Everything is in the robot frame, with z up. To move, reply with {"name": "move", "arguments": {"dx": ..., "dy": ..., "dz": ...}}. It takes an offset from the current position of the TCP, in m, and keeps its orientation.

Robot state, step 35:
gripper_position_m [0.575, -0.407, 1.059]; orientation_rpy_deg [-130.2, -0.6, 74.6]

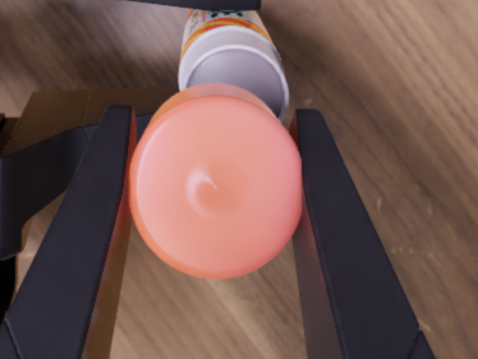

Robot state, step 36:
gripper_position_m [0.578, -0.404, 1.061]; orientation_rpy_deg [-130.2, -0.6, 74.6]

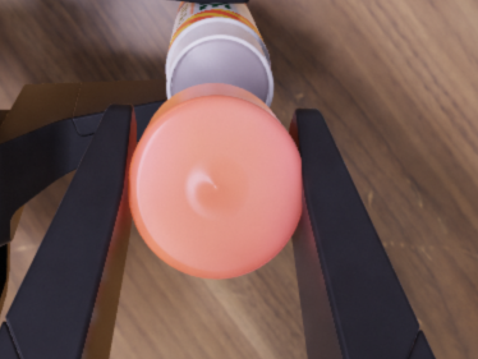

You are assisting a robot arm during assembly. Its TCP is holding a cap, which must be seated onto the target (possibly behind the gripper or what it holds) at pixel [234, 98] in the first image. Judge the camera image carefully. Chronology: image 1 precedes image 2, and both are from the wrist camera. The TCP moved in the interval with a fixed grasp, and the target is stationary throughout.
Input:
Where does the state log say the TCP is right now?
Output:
[0.578, -0.404, 1.061]
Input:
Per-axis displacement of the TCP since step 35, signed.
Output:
[0.003, 0.003, 0.002]
